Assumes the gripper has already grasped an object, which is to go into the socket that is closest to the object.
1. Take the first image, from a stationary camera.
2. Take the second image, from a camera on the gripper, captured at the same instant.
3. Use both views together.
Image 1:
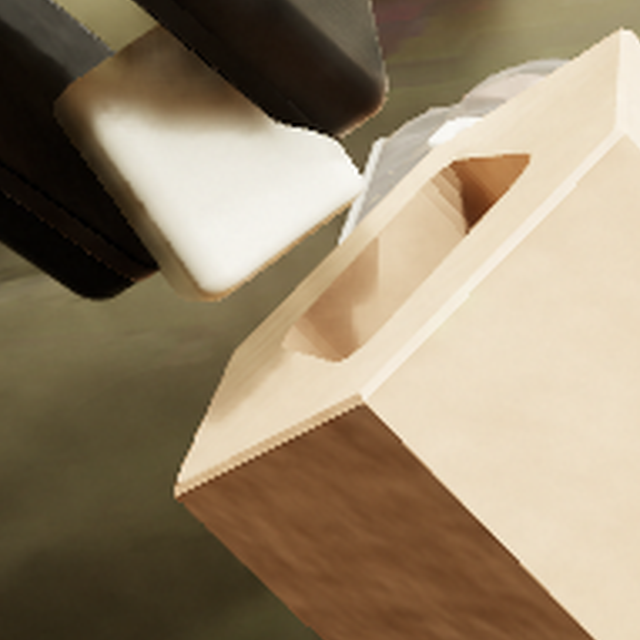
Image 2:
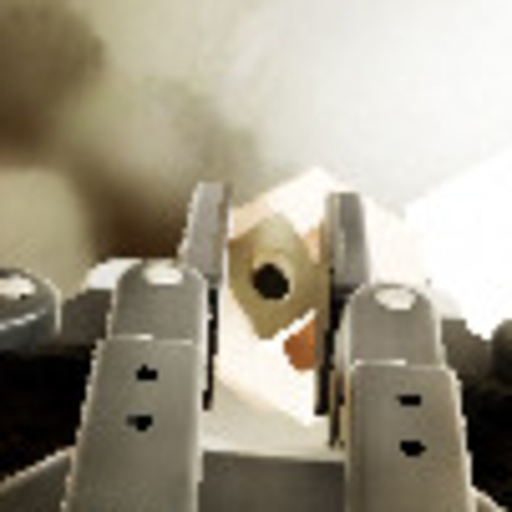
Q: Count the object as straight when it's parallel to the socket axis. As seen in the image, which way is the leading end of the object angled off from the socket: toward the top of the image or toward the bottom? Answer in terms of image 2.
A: bottom
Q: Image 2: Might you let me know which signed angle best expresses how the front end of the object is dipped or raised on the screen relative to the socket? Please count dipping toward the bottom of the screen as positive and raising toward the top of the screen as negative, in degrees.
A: +7°
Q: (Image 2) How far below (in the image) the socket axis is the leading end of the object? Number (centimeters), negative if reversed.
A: -0.07
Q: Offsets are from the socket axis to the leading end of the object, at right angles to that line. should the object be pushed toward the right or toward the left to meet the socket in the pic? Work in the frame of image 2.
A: toward the right
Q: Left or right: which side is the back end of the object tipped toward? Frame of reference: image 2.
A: Right
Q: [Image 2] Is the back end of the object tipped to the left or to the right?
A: right
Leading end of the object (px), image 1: (273, 248)
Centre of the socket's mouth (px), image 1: (401, 253)
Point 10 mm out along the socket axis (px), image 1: (304, 150)
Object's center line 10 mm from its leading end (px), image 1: (192, 131)
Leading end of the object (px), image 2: (269, 291)
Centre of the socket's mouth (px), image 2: (310, 296)
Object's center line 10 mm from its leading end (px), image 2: (270, 281)
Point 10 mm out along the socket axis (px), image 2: (307, 294)
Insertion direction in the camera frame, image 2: [0.09, 0.22, 0.97]
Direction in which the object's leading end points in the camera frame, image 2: [-0.04, 0.33, 0.94]
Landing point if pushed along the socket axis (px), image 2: (272, 292)
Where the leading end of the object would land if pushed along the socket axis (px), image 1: (331, 309)
